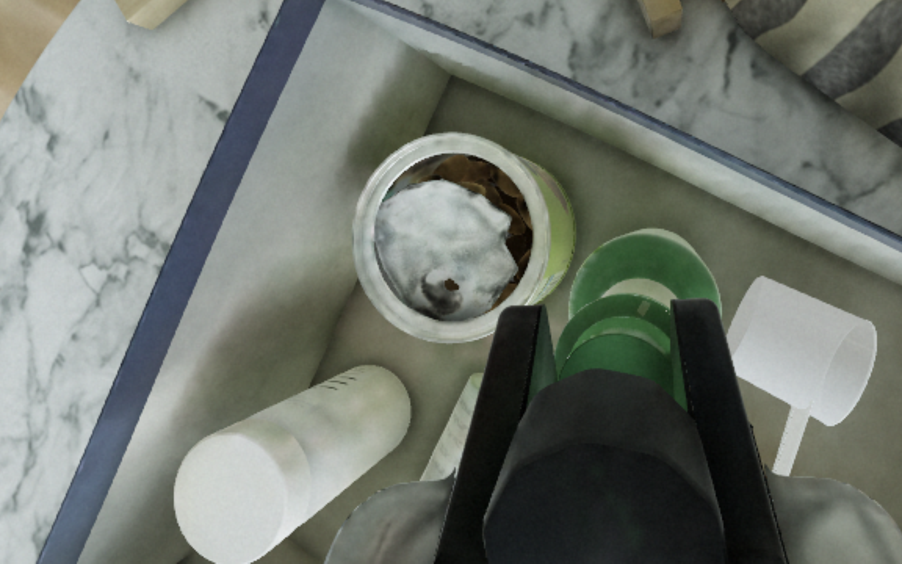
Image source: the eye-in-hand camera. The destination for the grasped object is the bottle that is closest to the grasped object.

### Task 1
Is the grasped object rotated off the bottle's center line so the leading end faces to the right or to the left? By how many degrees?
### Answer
7° left

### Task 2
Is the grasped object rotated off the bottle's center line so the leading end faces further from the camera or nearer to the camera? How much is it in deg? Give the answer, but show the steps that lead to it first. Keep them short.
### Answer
If it were straight, the grasped object would be seen about 25° from end-on
It's seen about 34° from end-on
Its tail end leans 34 - 25 = 9° further from the camera, so its leading end points nearer to the camera
Final answer: 9° nearer

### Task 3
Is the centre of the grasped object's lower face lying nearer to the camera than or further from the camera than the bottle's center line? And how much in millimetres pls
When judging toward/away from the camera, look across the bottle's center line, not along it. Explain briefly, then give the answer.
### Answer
Leading end at (607, 458), bottle at (617, 397)
Gap along the axis ≈ 22.0 mm
Pushed straight on, it lands at (624, 396)
Its miss has a component of 2.9 px nearer to the camera
Scale that way ≈ 6.31 px/mm
Offset = 2.9 / 6.31 = 0.5 mm
Final answer: 0.5 mm nearer

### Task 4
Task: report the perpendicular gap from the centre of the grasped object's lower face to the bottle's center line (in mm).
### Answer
1.0
